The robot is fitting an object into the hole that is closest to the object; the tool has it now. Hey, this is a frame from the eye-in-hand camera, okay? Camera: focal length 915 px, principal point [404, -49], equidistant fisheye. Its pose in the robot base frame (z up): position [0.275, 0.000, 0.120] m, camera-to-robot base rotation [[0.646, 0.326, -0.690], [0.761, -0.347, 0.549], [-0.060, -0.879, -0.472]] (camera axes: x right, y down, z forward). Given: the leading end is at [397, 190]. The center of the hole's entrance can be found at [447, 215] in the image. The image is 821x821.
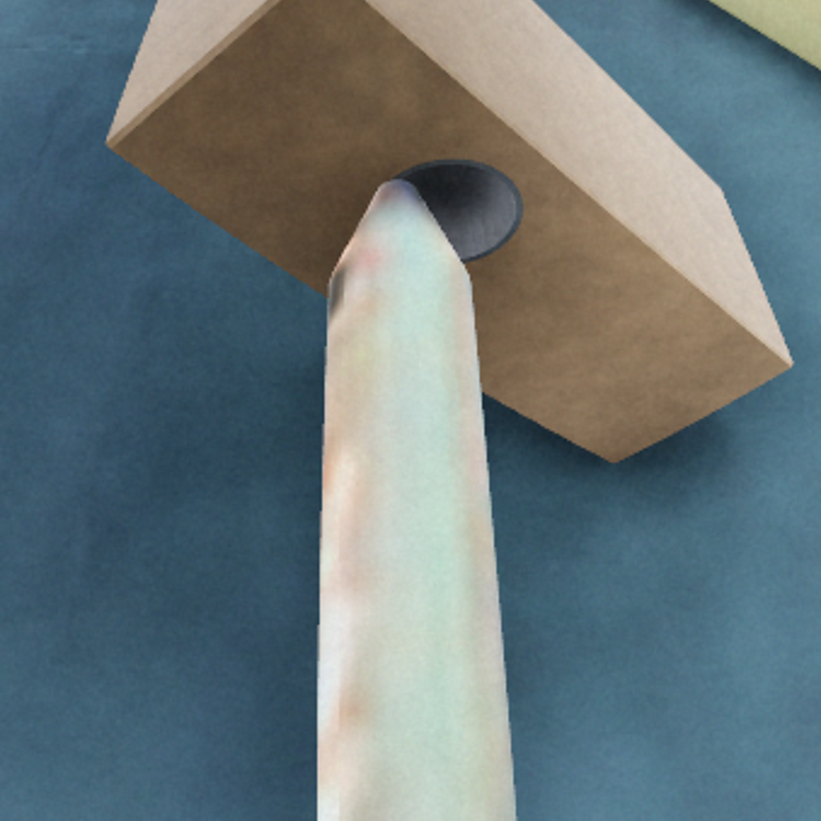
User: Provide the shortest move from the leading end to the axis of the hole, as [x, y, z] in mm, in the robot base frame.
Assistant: [2.9, 3.7, -5.9]

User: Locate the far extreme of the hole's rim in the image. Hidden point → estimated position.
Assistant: [449, 261]

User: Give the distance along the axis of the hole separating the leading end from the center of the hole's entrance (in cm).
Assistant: 0.22 cm

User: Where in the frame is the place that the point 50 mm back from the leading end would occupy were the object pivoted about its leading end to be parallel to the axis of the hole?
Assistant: [419, 743]

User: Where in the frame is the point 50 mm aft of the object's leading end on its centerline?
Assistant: [414, 754]

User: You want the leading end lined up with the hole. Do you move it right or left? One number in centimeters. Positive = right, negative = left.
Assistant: 0.47

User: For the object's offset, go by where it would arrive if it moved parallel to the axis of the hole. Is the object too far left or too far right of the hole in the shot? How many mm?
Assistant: Left, 4.7 mm

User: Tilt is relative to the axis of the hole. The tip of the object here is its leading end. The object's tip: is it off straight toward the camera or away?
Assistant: Toward, by 5°.

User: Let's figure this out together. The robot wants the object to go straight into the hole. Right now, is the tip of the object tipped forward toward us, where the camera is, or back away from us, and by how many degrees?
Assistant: Forward toward us, 5 degrees.

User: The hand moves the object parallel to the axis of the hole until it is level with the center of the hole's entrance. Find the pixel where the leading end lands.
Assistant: [396, 175]

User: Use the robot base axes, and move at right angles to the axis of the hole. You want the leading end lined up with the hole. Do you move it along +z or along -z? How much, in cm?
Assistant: -z, 0.59 cm

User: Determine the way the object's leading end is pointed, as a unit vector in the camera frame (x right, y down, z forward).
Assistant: [-0.03, -0.55, 0.84]

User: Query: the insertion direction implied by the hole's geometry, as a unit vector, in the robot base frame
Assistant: [-0.78, 0.62, 0.00]

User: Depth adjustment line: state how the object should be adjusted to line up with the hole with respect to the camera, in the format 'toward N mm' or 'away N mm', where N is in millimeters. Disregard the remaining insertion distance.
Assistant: away 5.9 mm

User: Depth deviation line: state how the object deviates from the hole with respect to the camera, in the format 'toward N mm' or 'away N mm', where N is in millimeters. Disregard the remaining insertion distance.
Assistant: toward 5.9 mm

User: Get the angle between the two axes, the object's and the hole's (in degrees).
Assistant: 5°
